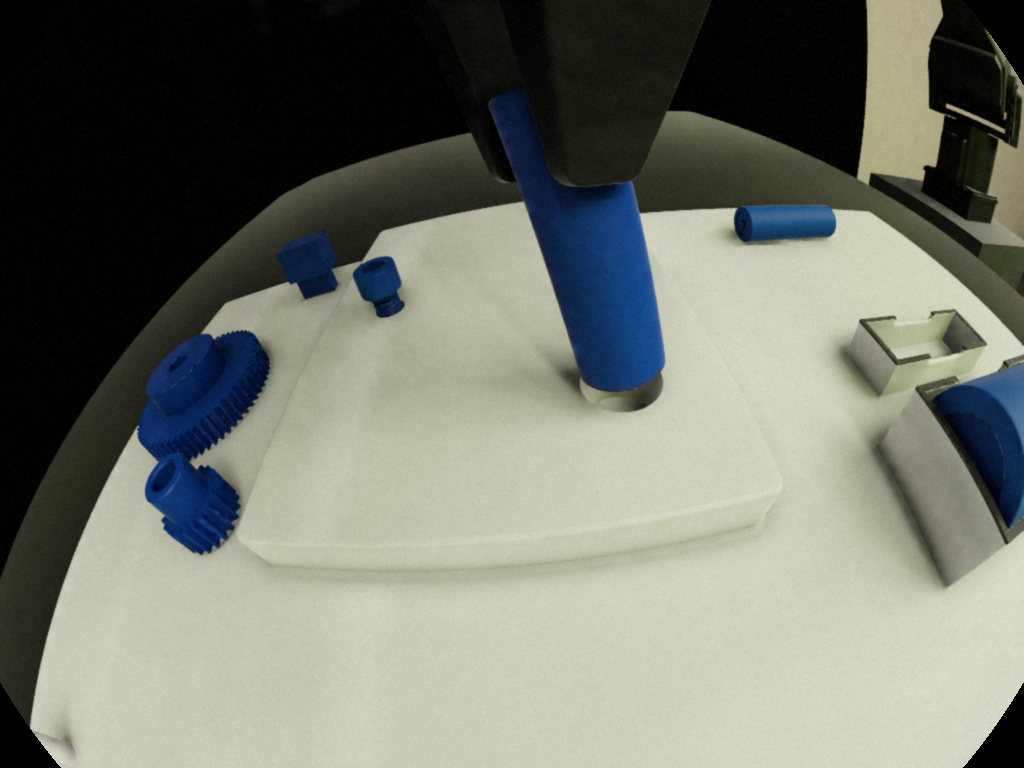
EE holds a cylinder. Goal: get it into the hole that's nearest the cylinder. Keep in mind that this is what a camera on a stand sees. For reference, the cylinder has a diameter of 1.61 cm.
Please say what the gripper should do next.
Tilt the cylinder's tail end 11° to the right and 5° toward the viewer, pivoting on its leading end. Move the cylinder 3.6 mm away from the viewer. Then slide it straight in.
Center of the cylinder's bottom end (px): (622, 364)
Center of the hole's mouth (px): (621, 380)
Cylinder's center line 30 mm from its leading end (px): (582, 206)
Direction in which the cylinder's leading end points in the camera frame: [0.33, 0.76, 0.56]
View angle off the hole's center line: 46°
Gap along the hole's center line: 7.5 mm
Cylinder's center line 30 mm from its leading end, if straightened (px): (620, 207)
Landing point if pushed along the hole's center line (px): (621, 393)
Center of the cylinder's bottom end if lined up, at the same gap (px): (622, 352)
